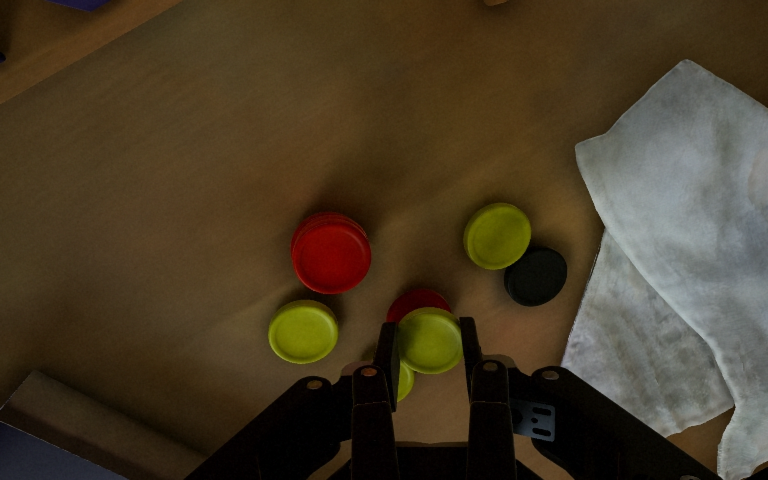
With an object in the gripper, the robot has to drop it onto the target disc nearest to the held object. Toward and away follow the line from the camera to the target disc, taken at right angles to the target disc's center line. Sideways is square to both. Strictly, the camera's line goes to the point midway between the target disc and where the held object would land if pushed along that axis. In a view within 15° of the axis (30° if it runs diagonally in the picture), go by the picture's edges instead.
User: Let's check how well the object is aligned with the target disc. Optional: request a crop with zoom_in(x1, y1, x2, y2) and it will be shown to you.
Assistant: zoom_in(370, 250, 480, 360)
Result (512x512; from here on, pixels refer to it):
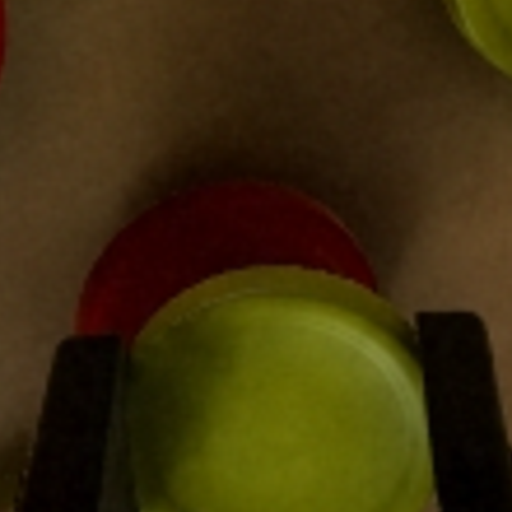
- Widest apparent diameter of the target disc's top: 308 px
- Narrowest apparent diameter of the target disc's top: 253 px
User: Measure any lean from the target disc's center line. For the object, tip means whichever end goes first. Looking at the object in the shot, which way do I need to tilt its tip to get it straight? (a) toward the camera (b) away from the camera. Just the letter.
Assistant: a
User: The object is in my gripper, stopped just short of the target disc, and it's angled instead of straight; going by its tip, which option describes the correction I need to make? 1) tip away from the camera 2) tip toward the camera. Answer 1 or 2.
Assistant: 2
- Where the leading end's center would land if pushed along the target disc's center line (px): (244, 341)
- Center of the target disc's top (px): (235, 340)
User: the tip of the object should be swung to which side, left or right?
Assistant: left
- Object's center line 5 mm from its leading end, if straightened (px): (293, 437)
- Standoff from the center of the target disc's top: 12.2 mm
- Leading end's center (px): (278, 408)
